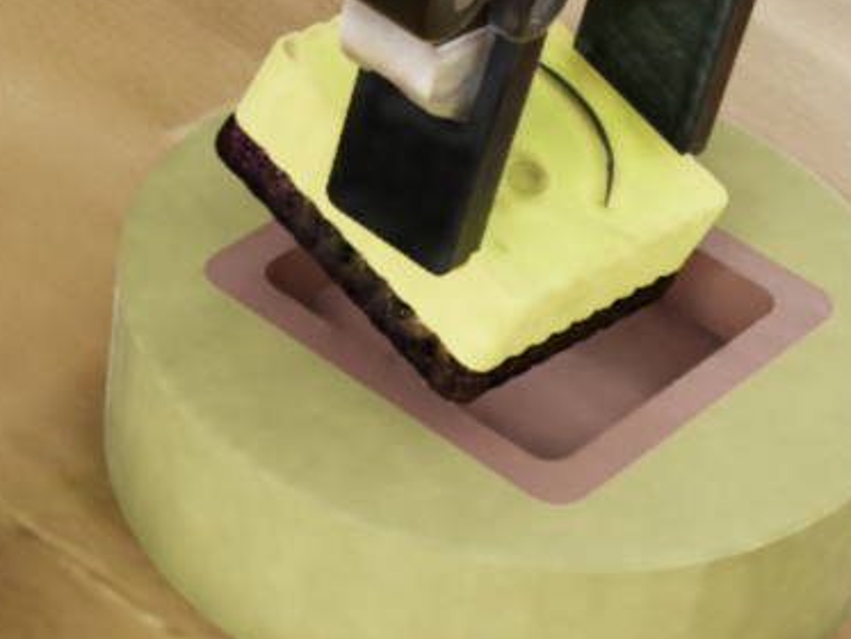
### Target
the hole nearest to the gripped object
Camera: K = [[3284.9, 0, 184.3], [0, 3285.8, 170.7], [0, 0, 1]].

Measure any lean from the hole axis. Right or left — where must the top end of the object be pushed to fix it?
It must be pushed to the left.

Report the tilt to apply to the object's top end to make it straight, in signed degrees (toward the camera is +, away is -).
-3°

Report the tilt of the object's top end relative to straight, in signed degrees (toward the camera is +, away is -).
+3°

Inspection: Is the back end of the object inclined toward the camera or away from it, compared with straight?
The back end is inclined 3° toward the camera.

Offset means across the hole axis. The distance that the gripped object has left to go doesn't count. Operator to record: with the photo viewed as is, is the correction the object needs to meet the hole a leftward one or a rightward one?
Rightward

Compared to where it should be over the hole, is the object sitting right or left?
left

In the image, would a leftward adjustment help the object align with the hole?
No

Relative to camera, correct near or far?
Far

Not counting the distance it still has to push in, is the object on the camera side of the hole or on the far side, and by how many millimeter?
On the camera side, 3.3 mm.
